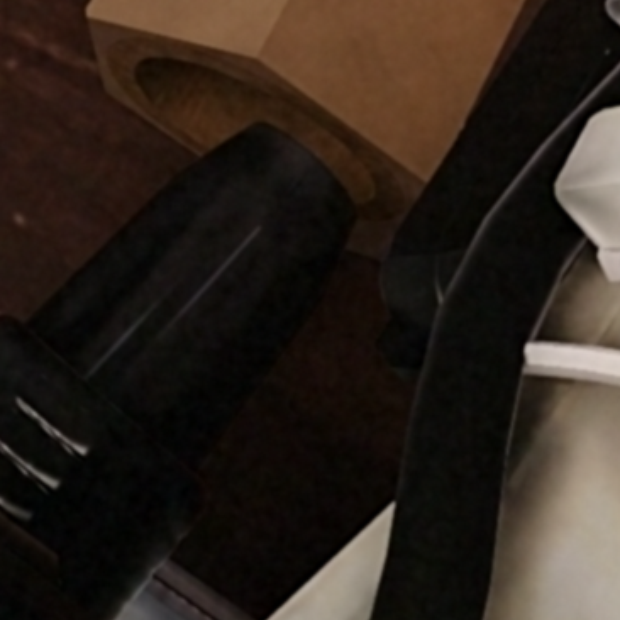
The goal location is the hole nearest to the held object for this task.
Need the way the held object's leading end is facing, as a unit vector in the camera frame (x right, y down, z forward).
[0.64, -0.74, 0.20]
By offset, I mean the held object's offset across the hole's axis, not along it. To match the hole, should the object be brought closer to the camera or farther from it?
Farther
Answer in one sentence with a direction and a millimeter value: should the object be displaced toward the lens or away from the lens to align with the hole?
It should be displaced 14.4 mm away from the lens.
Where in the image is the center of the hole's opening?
[253, 133]
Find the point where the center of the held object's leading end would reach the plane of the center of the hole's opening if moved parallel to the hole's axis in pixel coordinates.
[327, 133]
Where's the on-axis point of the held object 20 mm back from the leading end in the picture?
[197, 298]
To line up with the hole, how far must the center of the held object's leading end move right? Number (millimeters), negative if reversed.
-7.9
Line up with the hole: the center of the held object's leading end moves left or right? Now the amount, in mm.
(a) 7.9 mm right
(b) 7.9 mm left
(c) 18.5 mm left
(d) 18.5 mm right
b
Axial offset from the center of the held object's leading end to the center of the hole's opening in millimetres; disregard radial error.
4.5 mm
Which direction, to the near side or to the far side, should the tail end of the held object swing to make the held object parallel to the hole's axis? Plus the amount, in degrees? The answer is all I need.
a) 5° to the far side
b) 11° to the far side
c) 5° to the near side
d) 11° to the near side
c
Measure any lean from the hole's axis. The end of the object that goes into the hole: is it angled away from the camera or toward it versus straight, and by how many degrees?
Toward the camera, 5°
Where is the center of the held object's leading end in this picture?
[310, 166]
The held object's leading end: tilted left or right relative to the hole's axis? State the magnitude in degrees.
Right, 12°
